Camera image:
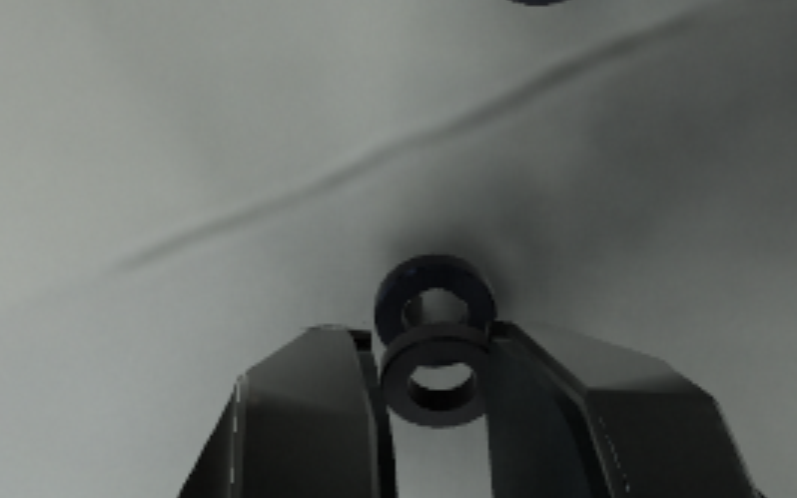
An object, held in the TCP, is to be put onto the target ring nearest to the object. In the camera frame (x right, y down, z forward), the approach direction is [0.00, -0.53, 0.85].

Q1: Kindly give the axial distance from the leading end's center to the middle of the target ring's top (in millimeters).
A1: 3.5 mm
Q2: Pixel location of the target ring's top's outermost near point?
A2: (429, 265)
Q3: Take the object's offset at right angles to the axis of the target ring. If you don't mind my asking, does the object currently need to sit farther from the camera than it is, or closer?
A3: closer
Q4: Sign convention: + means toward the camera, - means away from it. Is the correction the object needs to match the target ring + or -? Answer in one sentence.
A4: The correction is +.
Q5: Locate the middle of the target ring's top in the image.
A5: (435, 318)
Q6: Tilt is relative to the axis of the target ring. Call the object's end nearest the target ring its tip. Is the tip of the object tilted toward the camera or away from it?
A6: toward
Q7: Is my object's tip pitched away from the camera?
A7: No.
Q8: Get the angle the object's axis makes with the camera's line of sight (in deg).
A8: 43 degrees
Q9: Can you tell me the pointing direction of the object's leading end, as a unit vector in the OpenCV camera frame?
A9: [-0.01, -0.66, 0.75]
